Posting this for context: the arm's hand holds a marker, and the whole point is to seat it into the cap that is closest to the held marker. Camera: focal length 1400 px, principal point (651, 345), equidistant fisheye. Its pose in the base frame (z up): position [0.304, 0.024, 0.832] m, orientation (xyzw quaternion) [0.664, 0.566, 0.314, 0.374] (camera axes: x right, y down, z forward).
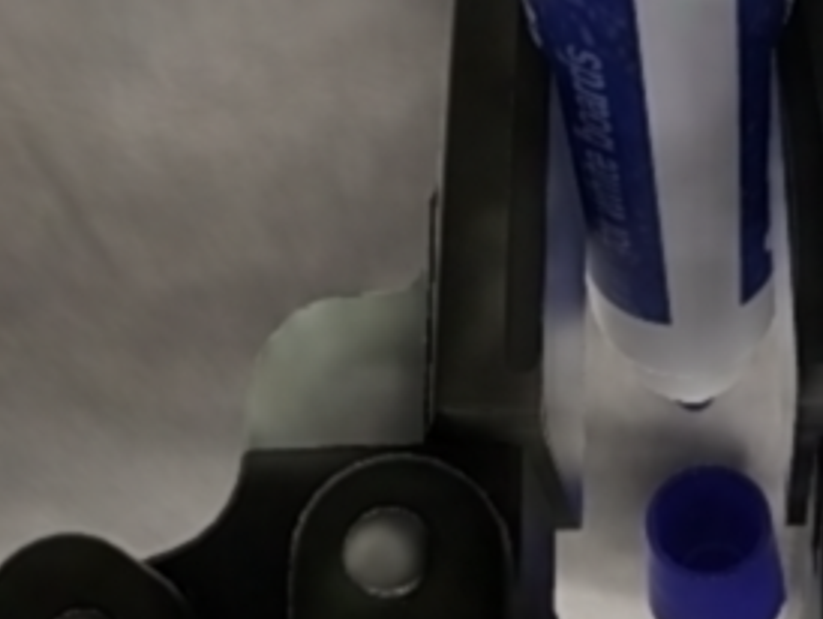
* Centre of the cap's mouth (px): (708, 520)
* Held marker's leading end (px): (696, 400)
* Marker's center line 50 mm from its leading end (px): (674, 137)
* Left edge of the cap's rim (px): (653, 526)

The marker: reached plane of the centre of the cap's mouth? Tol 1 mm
No
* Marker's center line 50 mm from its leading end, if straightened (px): (661, 83)
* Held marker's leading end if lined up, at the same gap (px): (697, 426)
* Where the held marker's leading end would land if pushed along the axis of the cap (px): (707, 497)

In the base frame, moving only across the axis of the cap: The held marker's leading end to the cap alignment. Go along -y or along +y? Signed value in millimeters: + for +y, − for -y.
0

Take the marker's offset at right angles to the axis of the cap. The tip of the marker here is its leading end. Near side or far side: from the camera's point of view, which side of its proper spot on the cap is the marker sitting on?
Far side

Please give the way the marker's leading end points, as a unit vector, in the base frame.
[0.99, -0.10, -0.10]

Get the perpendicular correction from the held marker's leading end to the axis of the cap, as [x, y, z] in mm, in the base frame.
[0.0, 0.1, 3.2]

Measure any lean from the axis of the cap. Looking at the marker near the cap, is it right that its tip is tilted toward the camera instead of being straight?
No
